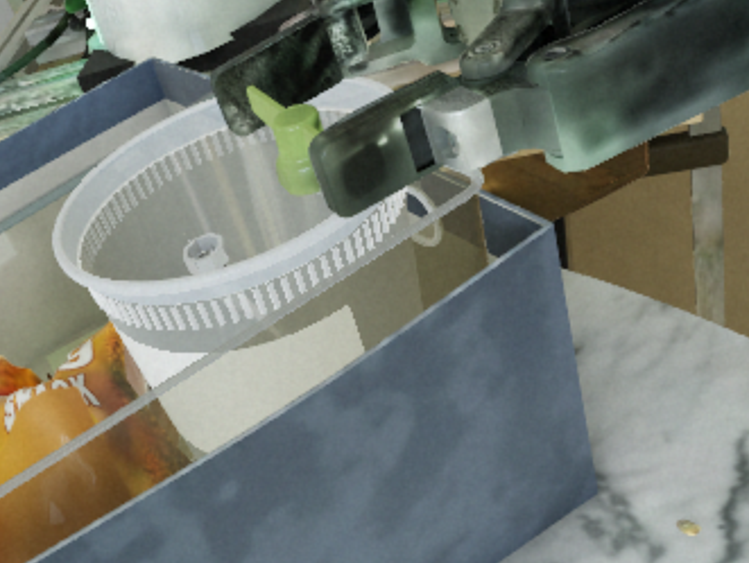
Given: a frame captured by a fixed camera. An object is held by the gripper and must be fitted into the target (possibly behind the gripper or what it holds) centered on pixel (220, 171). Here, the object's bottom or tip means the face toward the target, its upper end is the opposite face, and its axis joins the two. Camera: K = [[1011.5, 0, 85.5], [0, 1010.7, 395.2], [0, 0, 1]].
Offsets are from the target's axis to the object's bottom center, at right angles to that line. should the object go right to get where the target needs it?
no
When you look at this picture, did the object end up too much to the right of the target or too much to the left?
right
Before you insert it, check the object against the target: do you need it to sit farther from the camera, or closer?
Farther
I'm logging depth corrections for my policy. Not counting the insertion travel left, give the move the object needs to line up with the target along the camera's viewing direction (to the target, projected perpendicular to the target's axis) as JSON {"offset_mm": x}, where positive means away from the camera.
{"offset_mm": 28}
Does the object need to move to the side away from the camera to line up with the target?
Yes
